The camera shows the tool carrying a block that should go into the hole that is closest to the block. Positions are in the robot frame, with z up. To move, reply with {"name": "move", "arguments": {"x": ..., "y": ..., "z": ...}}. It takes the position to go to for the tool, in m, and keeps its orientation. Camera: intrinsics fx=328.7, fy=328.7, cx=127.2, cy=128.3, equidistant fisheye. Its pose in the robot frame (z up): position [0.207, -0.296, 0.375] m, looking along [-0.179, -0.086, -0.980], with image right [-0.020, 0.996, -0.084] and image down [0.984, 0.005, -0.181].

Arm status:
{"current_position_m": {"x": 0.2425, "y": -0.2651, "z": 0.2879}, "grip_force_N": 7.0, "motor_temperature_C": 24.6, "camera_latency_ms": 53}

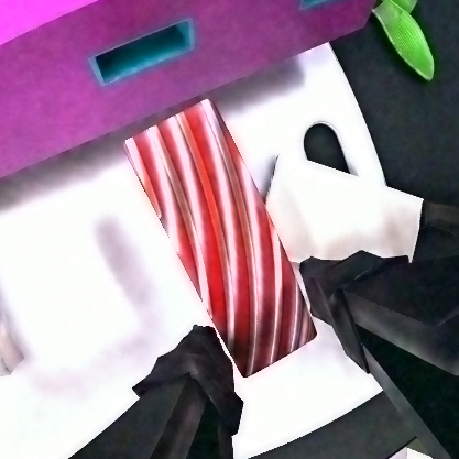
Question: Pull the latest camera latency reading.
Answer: 53 ms
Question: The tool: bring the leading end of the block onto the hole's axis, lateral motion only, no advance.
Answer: {"name": "move", "arguments": {"x": 0.2396, "y": -0.2640, "z": 0.2953}}
